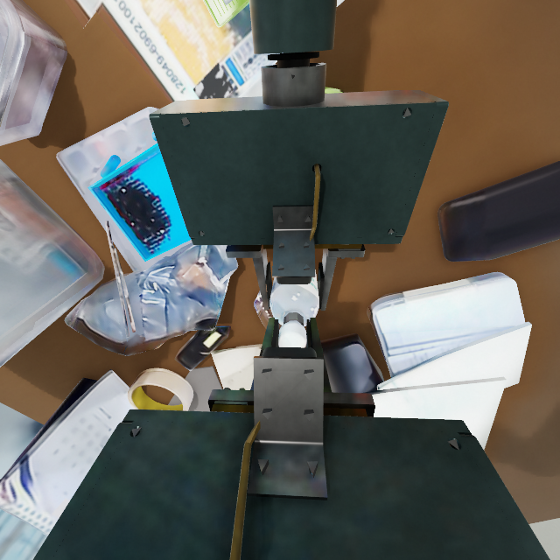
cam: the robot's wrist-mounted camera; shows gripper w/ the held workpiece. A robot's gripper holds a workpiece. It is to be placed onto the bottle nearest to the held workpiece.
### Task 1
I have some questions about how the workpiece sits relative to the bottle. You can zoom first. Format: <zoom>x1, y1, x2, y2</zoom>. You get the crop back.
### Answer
<zoom>250, 280, 350, 380</zoom>
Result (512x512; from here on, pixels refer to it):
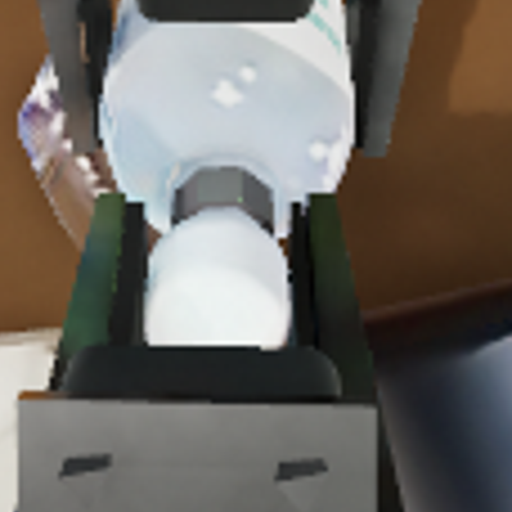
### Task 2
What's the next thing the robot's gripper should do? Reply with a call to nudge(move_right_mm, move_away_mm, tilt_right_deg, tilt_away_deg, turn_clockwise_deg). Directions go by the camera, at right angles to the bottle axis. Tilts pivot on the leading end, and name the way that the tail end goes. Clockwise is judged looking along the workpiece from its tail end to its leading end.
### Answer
nudge(0.7, -3.0, 0, 8, 0)
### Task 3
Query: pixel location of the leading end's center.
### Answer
x=217, y=276
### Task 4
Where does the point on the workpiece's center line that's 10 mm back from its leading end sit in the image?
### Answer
x=216, y=313
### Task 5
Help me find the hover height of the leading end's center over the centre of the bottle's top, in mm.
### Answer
4.3
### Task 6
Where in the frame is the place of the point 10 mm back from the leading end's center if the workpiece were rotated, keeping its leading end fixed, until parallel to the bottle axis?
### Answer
x=216, y=321
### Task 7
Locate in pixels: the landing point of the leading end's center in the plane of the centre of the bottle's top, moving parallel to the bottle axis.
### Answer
x=218, y=258
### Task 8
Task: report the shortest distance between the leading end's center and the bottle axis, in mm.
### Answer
3.1
